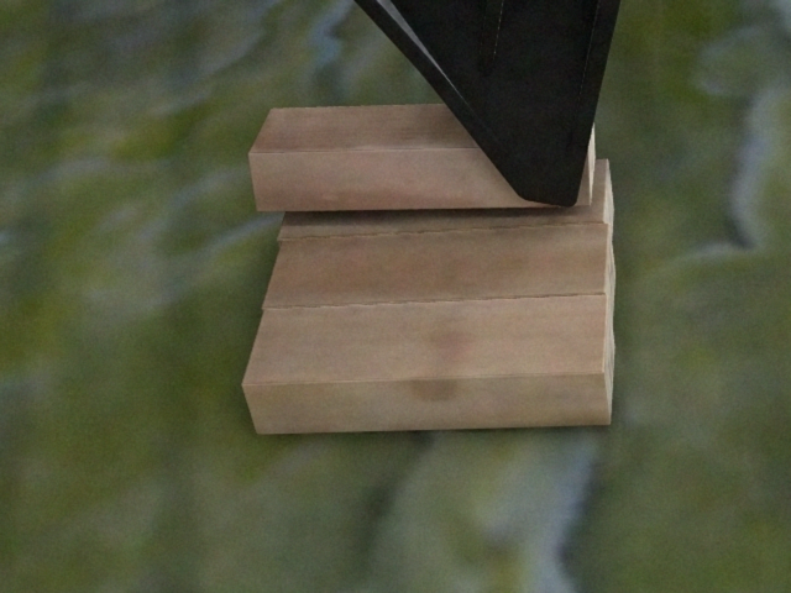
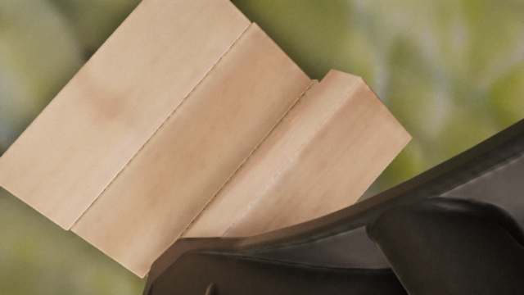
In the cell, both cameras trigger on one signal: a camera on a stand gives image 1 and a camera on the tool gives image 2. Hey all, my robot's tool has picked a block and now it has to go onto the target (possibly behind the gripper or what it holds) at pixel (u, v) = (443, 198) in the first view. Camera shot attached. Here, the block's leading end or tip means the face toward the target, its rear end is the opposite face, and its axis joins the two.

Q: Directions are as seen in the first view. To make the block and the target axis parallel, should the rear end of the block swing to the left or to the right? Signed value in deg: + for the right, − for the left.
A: -5
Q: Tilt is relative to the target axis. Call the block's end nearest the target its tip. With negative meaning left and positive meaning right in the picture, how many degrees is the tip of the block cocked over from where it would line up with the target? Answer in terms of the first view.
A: -5°
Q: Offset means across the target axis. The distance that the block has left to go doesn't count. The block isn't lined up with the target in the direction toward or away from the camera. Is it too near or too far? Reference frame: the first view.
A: Too near
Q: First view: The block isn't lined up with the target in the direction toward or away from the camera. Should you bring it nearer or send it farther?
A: Farther
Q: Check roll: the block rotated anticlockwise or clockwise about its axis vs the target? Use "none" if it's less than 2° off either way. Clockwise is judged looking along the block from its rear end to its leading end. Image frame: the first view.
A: none
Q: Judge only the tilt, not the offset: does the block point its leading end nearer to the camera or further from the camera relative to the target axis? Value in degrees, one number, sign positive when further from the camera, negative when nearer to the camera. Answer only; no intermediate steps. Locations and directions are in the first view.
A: -9
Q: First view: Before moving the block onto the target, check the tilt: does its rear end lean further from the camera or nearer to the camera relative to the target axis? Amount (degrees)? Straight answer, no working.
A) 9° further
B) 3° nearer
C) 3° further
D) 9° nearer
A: A
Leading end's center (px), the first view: (427, 185)
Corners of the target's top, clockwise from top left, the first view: (294, 176), (610, 156), (605, 222), (274, 240)
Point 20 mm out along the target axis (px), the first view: (429, 126)
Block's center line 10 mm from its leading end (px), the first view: (423, 145)
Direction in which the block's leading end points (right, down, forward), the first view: [0.09, 0.86, 0.50]
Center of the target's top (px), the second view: (262, 201)
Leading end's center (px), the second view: (269, 196)
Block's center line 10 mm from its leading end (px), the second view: (282, 212)
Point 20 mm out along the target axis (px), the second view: (283, 224)
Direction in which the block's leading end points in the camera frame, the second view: [-0.33, -0.30, 0.89]
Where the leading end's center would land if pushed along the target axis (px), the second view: (264, 191)
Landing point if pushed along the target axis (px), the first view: (431, 203)
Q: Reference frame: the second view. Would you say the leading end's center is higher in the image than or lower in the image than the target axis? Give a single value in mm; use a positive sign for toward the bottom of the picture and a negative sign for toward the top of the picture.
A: -3.0
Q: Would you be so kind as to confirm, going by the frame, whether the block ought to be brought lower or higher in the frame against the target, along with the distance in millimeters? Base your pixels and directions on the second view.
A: Lower, 3.0 mm
